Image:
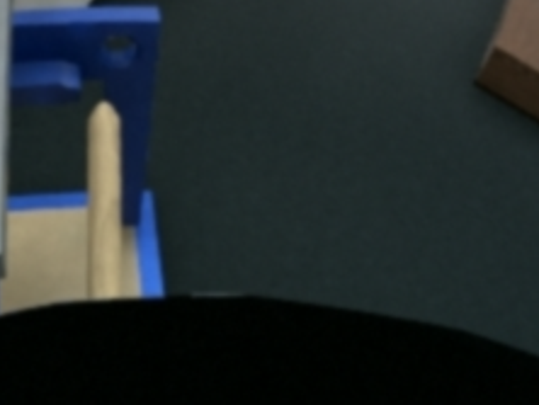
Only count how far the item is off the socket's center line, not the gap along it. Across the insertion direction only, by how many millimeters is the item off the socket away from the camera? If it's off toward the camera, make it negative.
+1.5 mm

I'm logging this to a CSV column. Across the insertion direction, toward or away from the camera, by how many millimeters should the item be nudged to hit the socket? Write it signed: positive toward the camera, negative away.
1.5

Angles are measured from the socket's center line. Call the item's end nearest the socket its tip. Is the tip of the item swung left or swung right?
It's swung right.

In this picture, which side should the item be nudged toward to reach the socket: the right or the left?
It should be nudged toward the right.

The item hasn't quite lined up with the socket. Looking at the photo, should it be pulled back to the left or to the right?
It should be pulled back to the right.

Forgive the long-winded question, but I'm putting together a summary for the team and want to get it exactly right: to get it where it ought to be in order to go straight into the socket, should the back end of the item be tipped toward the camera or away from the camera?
Toward

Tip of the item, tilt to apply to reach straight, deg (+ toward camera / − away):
-10°

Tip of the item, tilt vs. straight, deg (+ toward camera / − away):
10°
